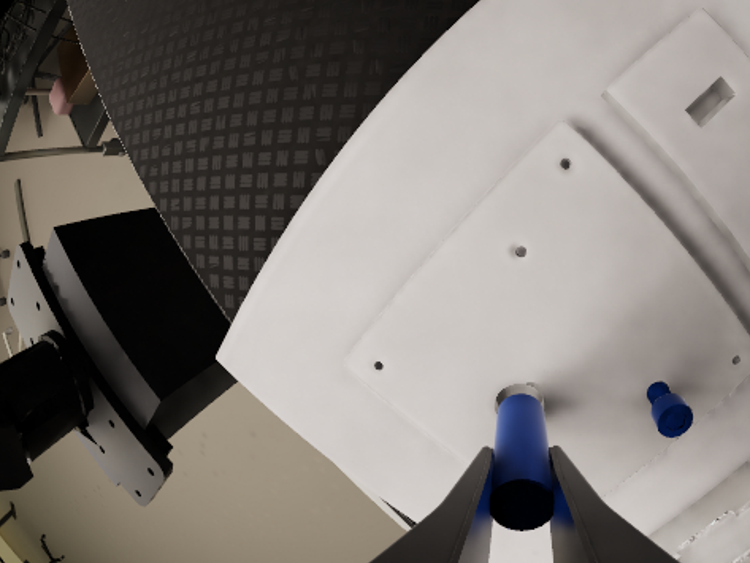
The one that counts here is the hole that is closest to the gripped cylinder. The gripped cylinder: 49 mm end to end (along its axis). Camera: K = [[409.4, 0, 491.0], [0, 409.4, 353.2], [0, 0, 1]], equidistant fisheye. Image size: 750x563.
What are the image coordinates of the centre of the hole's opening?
[519, 406]
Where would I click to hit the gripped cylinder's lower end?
[520, 414]
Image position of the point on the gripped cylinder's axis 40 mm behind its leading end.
[521, 485]
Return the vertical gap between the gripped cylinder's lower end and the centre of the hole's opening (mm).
5.0 mm
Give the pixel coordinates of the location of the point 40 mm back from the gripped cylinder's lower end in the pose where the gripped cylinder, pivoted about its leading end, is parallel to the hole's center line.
[521, 493]
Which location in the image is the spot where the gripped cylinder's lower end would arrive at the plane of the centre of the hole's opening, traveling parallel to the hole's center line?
[520, 407]
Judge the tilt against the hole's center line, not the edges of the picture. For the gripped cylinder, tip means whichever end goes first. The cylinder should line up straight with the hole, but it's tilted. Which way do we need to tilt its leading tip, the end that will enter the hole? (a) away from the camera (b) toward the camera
b
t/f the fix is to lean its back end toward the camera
false
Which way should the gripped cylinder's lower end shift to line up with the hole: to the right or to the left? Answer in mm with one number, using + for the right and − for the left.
-0.5
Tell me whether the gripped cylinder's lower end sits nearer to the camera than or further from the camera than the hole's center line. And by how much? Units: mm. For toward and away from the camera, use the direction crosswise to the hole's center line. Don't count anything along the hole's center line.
Further, 0.4 mm
